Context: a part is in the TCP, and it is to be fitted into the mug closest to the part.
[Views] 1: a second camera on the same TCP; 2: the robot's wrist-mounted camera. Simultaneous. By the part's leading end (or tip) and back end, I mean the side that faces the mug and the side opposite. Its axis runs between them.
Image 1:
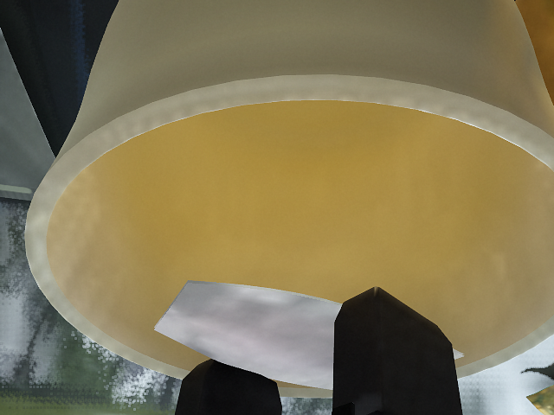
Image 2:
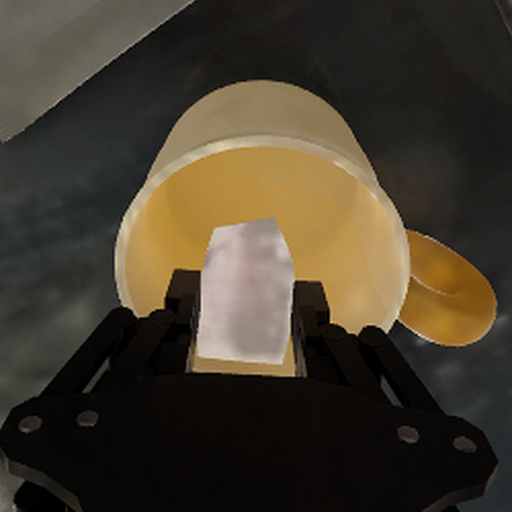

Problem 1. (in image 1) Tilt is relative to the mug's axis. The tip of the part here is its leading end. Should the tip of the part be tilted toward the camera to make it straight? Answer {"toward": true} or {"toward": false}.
{"toward": false}
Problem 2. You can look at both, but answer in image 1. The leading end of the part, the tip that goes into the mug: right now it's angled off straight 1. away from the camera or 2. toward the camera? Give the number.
2
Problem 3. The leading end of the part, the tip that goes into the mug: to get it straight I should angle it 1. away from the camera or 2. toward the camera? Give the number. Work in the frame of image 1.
1
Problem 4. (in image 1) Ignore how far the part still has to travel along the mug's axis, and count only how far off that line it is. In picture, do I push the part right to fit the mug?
Yes
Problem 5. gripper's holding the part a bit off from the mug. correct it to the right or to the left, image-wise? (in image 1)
to the right
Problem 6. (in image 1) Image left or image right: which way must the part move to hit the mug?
Image right
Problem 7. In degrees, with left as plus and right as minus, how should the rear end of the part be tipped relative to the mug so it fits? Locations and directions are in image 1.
+6.4°
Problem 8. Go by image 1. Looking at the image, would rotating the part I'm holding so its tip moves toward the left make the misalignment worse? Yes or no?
Yes
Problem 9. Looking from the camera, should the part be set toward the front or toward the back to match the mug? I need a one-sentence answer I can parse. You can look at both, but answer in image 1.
It should be set toward the front.
